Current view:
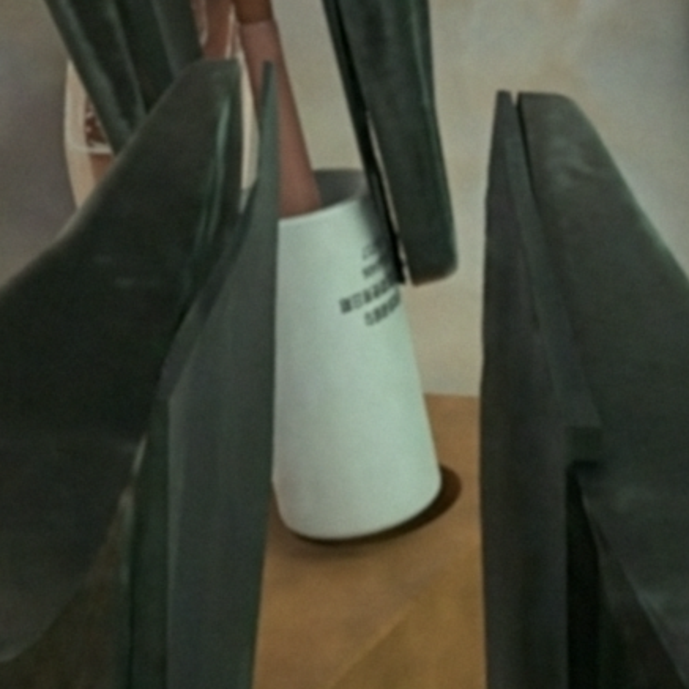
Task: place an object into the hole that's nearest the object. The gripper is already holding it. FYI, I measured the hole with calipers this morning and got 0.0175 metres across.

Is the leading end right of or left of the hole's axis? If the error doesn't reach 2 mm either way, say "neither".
neither

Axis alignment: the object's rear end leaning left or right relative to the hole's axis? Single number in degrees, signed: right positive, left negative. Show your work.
Leading end at (362, 503)
30 mm back along its center line: (297, 207)
If it were straight, that would be at (293, 208)
The difference has a component of 3.9 px right
At about 10.82 px/mm, that's 3.9 / 10.82 = 0.4 mm
Its rear end leans asin(0.4 / 30) = 1° that way, so its leading end points left
Final answer: +1

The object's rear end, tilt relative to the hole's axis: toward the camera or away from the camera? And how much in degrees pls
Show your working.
If it were straight, the object would be seen about 65° from end-on
It's seen about 66° from end-on
Its rear end leans 66 - 65 = 1° away from the camera, so its leading end points toward the camera
Final answer: 1° away

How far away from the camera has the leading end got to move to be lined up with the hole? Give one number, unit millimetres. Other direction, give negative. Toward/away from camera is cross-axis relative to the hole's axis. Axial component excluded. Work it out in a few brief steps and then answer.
Leading end at (362, 503), hole at (374, 502)
Gap along the axis ≈ 2.2 mm
Pushed straight in, it lands at (367, 524)
Its miss has a component of 20.0 px toward the camera
Scale that way ≈ 4.53 px/mm
Offset = 20.0 / 4.53 = 4.4 mm
Final answer: +4.4
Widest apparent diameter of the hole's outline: 180 px
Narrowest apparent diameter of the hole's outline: 78 px
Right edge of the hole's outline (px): (461, 480)
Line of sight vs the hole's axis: 65°
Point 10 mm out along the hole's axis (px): (352, 408)
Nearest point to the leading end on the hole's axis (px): (369, 481)
